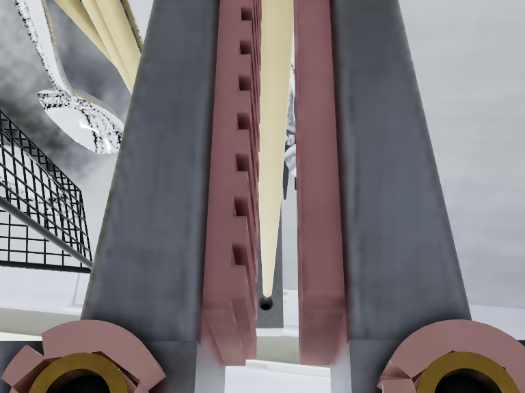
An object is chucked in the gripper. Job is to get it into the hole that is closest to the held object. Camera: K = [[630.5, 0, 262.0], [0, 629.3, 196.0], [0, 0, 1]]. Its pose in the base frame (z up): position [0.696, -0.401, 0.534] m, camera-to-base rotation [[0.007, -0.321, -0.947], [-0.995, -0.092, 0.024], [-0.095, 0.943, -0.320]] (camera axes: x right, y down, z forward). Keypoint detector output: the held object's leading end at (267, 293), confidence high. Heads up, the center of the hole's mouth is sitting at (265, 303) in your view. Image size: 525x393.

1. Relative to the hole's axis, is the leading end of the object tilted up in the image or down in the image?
down

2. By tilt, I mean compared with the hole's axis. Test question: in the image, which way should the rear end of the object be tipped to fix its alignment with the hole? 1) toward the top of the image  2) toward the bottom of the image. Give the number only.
2

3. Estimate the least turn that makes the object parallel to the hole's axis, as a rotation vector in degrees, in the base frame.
[0, -3, -1]

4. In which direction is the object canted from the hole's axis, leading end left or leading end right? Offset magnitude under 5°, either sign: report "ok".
ok

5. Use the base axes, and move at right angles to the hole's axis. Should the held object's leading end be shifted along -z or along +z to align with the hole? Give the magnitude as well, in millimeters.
+z, 2.4 mm

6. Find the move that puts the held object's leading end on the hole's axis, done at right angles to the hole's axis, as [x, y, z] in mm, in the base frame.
[0.0, 0.3, 2.4]

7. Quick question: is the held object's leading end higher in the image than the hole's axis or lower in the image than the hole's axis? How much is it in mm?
higher, 2.4 mm

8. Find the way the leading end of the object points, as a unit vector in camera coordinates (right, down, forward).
[0.00, 0.37, 0.93]

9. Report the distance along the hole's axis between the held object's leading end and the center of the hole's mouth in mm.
Hard to tell when looking along the axis: about 2 to 32 mm. A side view would help.

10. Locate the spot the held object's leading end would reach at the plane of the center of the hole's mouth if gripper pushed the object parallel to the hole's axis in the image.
(267, 298)

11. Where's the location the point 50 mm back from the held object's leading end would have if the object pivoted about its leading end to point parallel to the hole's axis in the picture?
(269, 269)
